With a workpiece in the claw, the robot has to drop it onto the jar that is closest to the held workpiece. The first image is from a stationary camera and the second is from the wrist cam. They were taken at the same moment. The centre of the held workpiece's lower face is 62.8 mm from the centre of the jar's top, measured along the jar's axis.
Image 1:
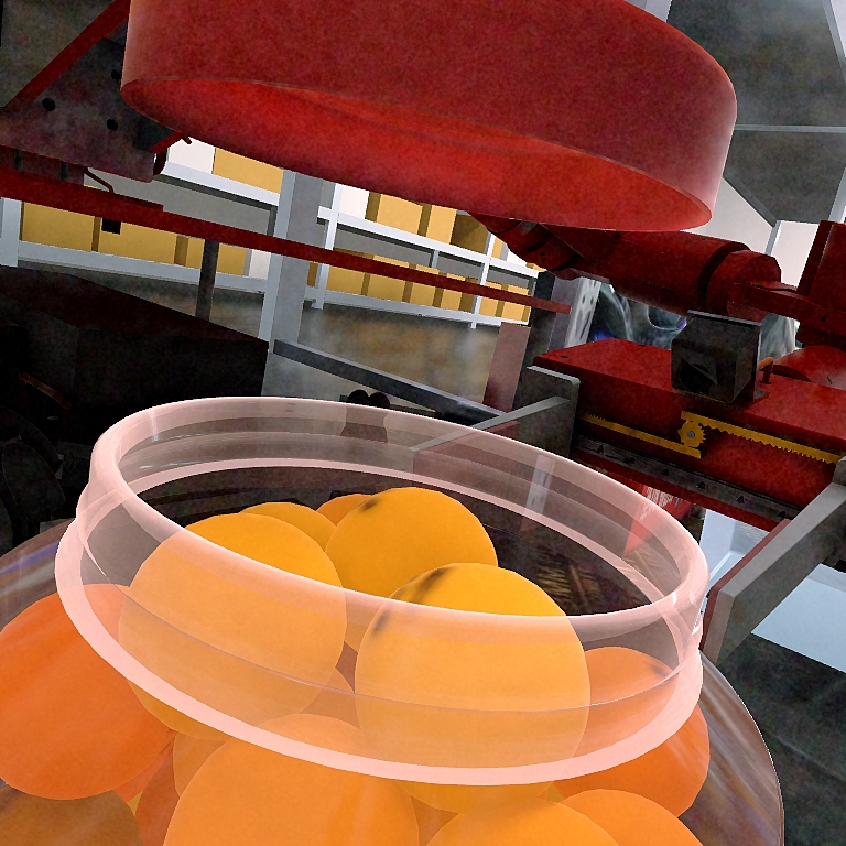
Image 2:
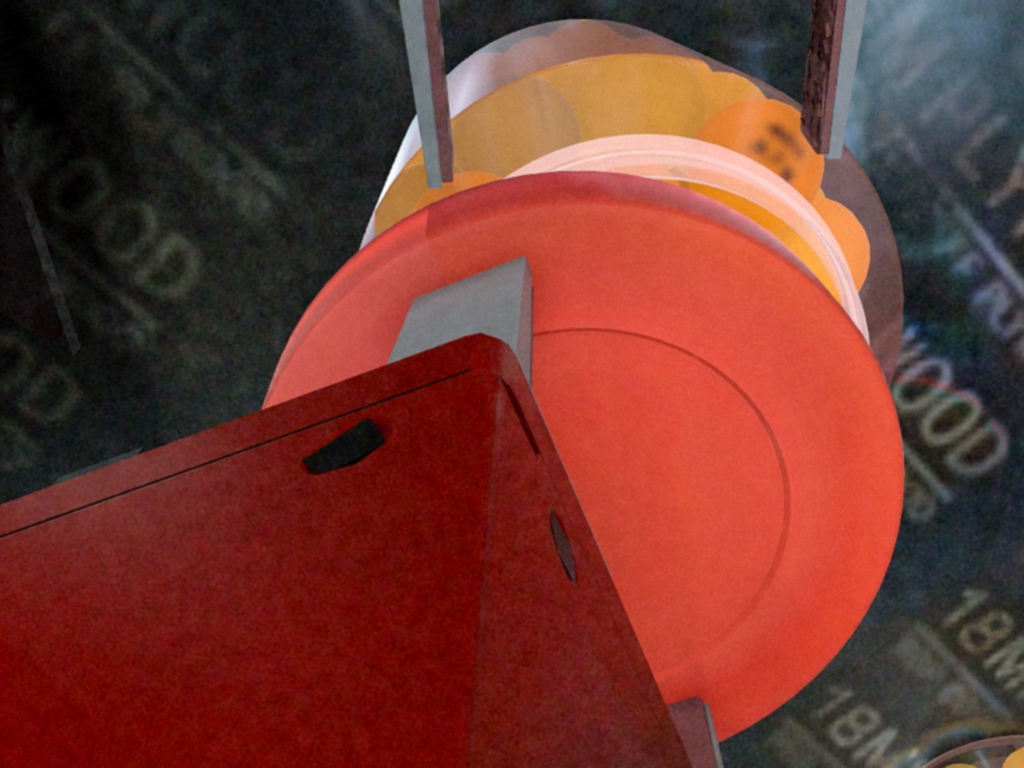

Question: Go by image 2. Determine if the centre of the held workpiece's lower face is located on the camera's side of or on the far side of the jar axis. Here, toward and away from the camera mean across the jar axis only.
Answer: camera's side
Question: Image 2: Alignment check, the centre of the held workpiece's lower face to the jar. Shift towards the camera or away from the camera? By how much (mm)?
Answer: 15 mm away
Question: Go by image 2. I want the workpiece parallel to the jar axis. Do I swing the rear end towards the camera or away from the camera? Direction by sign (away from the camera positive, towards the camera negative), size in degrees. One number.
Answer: -0.9
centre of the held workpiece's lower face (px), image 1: (422, 174)
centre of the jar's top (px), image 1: (410, 470)
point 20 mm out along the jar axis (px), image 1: (429, 380)
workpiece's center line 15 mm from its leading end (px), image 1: (434, 105)
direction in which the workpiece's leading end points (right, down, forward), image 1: [-0.19, 0.96, 0.22]
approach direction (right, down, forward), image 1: [-0.20, 0.96, 0.21]
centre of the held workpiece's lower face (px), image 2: (568, 474)
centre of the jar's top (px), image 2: (643, 393)
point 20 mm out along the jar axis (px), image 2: (654, 425)
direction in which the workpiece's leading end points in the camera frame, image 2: [-0.03, -0.40, 0.92]
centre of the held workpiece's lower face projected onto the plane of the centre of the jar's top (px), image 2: (550, 364)
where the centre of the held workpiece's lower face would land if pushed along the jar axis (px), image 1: (371, 434)
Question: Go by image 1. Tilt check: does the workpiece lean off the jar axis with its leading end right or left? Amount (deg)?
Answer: 0.6° right
